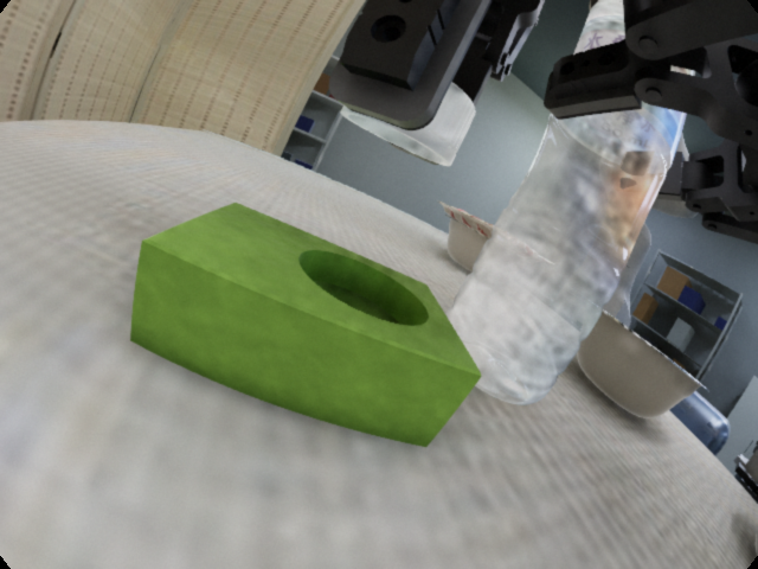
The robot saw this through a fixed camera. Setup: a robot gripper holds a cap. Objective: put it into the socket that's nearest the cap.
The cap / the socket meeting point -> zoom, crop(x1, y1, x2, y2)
crop(170, 50, 510, 390)
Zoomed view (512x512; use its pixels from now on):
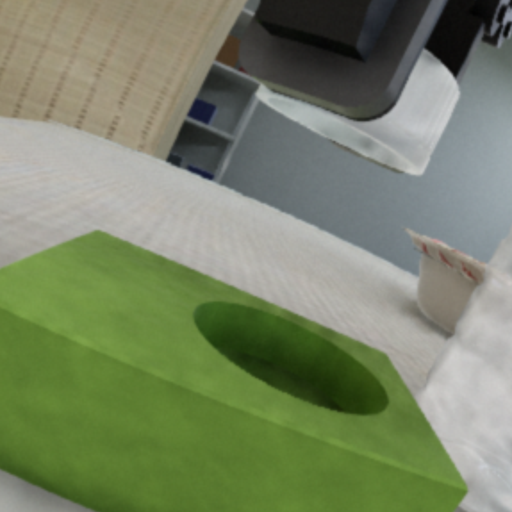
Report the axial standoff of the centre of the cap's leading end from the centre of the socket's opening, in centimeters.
3.6
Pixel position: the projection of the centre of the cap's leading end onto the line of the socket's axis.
(392, 155)
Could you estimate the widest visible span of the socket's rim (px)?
215
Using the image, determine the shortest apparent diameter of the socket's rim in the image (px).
67
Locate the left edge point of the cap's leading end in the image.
(256, 97)
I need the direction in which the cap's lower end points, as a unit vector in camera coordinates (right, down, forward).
[-0.44, 0.84, 0.31]
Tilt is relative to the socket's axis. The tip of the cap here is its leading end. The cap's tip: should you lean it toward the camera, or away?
toward
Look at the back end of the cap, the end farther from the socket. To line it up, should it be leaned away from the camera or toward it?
Away
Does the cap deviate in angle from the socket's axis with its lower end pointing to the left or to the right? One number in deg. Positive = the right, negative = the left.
0
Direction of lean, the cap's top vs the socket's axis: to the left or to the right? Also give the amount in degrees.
0°
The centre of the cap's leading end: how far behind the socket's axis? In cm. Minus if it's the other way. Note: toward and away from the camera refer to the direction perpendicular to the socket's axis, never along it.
0.5
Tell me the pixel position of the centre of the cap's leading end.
(338, 133)
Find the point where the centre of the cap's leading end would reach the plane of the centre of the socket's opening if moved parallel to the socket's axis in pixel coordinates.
(248, 321)
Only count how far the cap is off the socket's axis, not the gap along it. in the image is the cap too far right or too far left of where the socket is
too far left
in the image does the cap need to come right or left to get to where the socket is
right
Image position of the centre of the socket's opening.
(293, 352)
